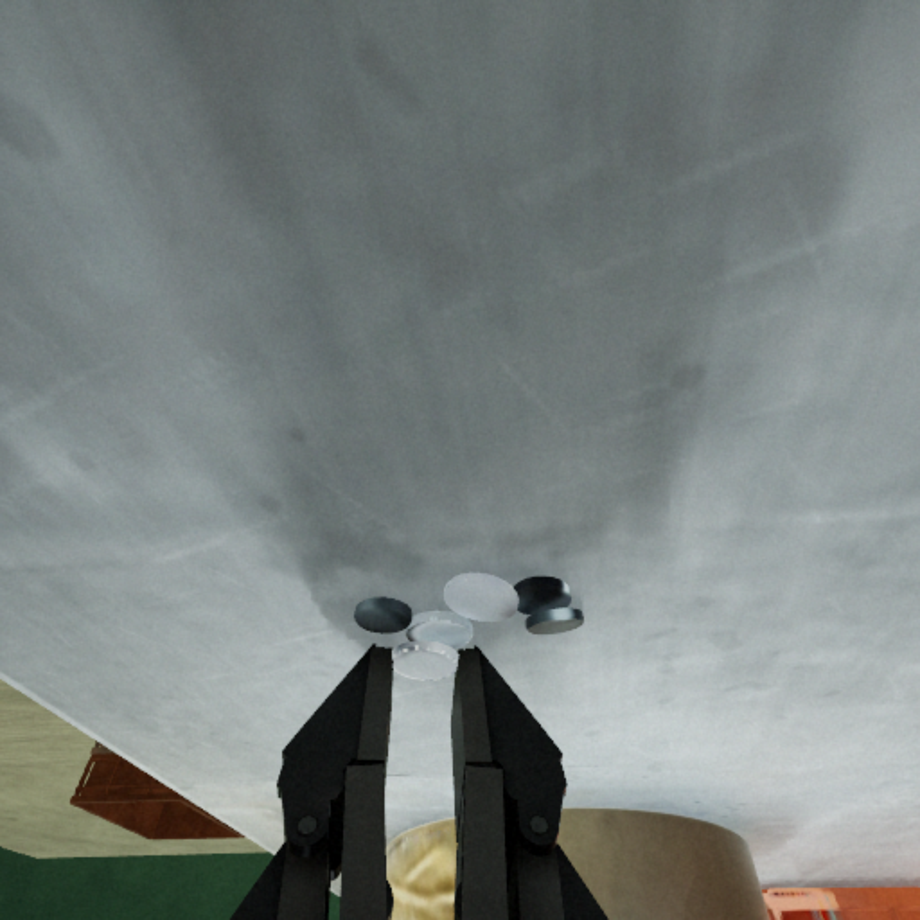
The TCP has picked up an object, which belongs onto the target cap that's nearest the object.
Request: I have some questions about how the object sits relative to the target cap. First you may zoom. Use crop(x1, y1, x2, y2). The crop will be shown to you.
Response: crop(340, 570, 520, 750)
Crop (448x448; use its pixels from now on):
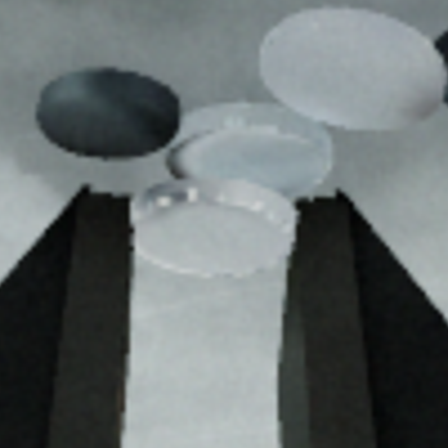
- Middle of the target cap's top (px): (248, 167)
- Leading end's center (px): (213, 218)
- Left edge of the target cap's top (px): (162, 164)
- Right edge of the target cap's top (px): (333, 170)
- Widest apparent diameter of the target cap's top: 170 px
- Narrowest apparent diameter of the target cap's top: 82 px
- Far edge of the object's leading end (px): (212, 256)
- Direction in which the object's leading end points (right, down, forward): [0.03, -0.71, 0.70]
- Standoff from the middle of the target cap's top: 5.3 mm
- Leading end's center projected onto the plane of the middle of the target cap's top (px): (215, 173)

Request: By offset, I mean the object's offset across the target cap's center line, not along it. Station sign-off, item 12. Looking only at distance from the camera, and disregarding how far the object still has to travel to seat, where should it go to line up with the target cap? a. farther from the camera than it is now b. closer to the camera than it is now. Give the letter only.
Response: b

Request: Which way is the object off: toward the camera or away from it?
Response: Away from the camera, 1.8 mm.

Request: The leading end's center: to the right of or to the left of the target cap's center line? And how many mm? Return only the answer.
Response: 3.6 mm left

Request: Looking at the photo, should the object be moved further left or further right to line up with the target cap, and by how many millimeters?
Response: Further right, 3.6 mm

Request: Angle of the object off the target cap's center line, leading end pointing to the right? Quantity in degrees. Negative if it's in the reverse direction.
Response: 1

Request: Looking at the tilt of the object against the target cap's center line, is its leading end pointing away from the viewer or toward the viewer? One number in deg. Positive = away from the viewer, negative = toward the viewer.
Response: 0
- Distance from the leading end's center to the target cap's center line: 4.1 mm
